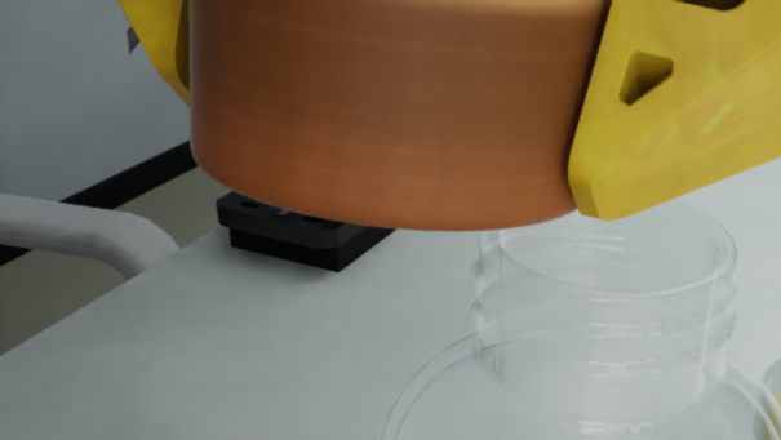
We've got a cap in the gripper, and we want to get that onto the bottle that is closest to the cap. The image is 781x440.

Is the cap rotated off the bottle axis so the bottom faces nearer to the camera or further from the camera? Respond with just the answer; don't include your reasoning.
nearer
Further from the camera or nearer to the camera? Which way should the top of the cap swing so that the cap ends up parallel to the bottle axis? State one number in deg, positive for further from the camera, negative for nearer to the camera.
-7
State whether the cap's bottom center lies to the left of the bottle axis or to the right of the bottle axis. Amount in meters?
0.028 m left
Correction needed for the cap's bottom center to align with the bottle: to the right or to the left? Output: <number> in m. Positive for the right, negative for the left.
0.028
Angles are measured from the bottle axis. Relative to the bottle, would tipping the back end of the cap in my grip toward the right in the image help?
No
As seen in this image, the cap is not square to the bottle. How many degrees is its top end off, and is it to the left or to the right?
4 degrees, to the right
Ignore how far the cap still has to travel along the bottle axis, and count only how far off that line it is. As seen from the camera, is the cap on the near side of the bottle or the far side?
near
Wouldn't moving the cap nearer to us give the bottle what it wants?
No
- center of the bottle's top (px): [610, 235]
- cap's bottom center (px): [399, 171]
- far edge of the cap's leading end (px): [413, 127]
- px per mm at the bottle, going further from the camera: 3.1
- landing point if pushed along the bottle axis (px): [400, 234]
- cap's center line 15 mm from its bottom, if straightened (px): [397, 55]
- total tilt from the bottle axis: 8°
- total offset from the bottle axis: 0.028 m
